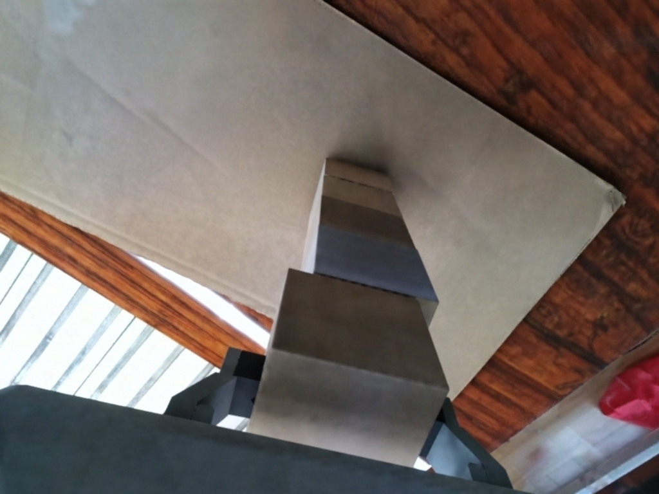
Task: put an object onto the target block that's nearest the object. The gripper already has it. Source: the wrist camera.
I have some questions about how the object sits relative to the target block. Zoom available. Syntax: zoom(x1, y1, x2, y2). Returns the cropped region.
zoom(140, 164, 470, 494)
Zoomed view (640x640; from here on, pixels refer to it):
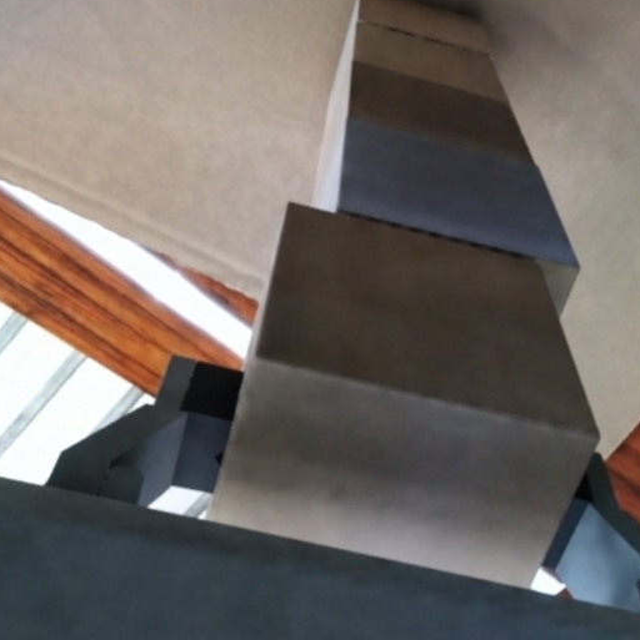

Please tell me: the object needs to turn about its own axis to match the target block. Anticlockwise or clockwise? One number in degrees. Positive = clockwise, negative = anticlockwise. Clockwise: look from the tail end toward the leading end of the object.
-1

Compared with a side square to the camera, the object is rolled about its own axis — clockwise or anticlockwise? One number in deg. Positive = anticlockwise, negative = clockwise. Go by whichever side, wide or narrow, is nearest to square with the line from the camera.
-17

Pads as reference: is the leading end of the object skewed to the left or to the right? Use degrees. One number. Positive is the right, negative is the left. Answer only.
0

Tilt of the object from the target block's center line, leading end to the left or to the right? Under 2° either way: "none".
none

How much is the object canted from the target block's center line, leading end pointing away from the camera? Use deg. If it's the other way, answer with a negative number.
1

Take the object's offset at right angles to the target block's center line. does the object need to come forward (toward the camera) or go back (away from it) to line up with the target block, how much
back, 3.8 mm

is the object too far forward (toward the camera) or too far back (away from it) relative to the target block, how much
too far forward, 3.8 mm
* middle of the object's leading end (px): (378,342)
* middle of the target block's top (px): (422,346)
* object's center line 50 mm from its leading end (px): (381,497)
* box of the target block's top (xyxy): [275, 207, 582, 467]
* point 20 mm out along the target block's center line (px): (426,399)
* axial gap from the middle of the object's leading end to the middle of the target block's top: 0.33 cm
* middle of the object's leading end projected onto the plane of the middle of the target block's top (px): (378,334)
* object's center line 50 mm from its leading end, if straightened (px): (379,500)
